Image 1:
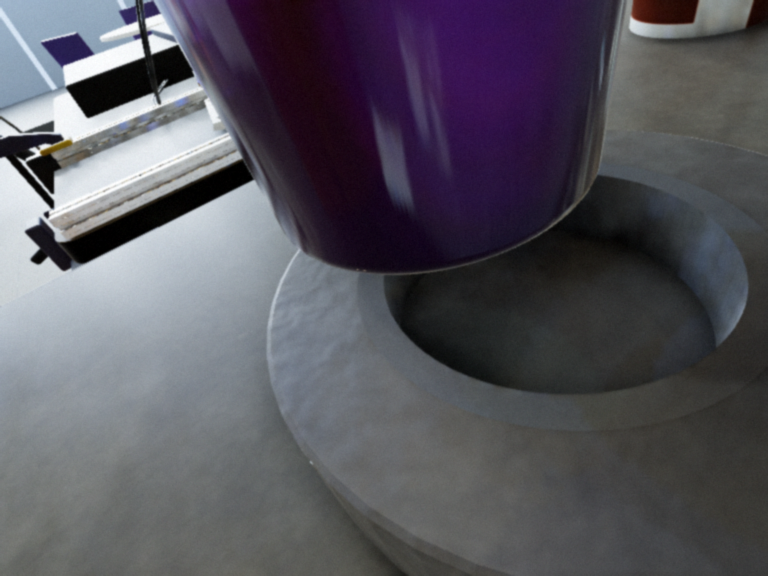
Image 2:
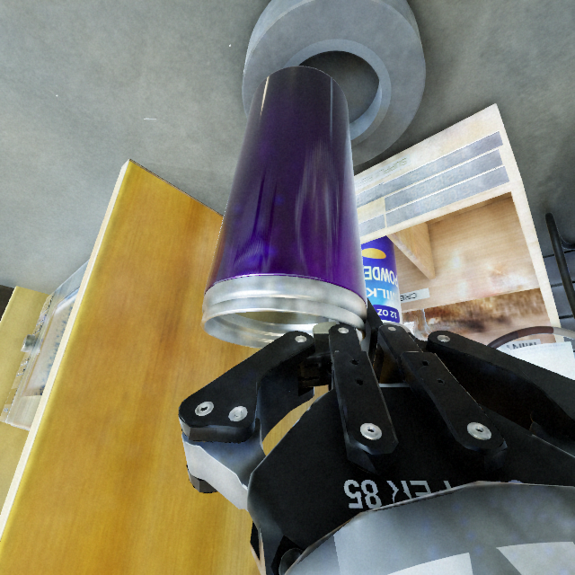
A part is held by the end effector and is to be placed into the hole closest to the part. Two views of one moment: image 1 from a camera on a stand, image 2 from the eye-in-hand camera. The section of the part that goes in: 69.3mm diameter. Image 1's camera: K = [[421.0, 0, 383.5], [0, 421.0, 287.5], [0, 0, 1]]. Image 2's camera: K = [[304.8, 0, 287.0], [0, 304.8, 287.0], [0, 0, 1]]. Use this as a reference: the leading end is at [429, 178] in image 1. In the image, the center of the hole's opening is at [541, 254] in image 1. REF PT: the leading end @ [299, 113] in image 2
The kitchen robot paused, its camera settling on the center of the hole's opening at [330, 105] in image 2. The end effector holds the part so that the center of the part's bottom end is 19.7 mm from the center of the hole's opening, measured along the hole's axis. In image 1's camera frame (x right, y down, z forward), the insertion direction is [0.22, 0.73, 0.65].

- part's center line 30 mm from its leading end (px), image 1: [400, 27]
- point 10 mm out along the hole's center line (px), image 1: [542, 218]
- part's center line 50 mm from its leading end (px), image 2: [295, 168]
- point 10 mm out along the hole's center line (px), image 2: [330, 114]
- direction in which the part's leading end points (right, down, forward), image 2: [0.07, -0.92, 0.38]
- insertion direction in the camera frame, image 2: [0.05, -0.92, 0.40]
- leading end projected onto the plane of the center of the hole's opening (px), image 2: [300, 95]
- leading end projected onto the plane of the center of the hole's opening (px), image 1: [440, 248]

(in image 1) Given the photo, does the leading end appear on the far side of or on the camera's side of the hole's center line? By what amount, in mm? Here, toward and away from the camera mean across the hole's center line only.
far side, 5.9 mm

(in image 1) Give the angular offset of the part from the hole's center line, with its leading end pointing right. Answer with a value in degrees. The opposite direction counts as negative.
1

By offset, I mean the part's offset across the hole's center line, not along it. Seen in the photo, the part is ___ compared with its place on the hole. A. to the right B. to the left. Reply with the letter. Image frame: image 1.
B

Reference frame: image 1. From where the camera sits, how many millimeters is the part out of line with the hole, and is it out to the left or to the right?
23.2 mm, to the left

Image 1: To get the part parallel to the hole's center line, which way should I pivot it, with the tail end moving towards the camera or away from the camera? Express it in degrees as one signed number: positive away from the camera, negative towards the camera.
1

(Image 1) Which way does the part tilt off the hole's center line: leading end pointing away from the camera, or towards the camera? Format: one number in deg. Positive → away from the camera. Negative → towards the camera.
1
